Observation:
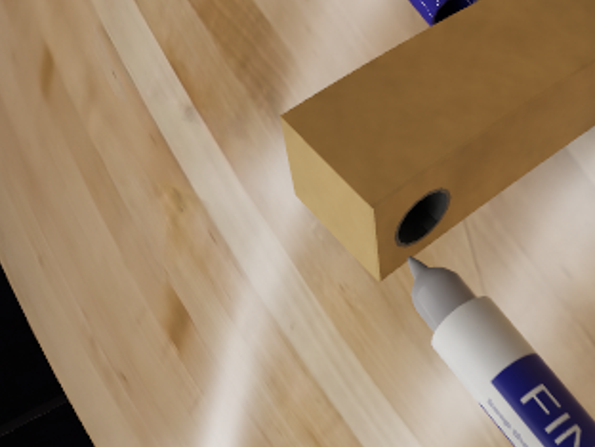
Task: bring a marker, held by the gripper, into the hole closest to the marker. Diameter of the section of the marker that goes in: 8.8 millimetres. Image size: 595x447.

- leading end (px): (409, 257)
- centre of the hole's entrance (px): (423, 218)
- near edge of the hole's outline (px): (412, 207)
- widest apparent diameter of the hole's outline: 65 px
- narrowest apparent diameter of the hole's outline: 28 px
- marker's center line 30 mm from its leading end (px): (521, 396)
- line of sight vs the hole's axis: 64 degrees
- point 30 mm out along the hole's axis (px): (553, 340)
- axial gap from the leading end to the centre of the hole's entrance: 3.0 mm
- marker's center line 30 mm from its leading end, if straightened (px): (540, 383)
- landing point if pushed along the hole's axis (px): (397, 246)
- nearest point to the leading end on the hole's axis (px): (434, 229)

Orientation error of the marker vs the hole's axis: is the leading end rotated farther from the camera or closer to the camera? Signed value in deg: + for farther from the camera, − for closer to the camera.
4

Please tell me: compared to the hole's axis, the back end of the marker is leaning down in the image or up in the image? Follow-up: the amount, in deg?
down, 6 degrees

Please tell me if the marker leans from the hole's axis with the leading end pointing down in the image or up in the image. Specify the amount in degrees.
up, 6 degrees
